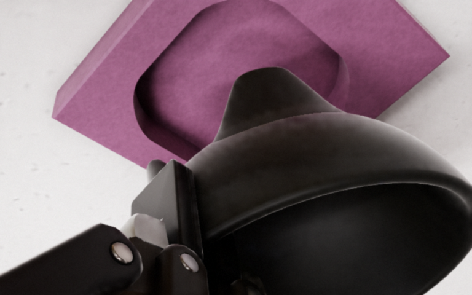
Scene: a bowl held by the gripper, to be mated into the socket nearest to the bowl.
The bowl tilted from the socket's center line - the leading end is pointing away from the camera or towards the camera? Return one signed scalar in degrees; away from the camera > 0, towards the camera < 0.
-12
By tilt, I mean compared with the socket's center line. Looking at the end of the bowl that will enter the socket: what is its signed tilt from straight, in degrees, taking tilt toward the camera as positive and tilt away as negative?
12°
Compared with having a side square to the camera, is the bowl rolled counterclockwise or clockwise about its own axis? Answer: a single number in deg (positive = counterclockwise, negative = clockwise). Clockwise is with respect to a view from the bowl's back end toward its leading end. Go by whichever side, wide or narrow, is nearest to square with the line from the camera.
30
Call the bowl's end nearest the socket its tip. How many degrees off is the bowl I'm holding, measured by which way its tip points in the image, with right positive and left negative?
-6°
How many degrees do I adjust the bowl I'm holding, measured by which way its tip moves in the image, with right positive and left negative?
6°
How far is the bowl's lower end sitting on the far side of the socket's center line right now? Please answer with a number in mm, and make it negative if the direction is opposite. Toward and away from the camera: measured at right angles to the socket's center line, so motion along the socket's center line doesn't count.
5.4
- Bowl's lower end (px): [257, 150]
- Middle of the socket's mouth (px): [243, 100]
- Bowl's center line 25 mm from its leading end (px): [277, 200]
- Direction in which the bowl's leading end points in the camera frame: [-0.27, -0.74, 0.61]
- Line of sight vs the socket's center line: 35°
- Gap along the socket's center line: 28.7 mm
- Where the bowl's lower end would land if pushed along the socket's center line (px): [247, 109]
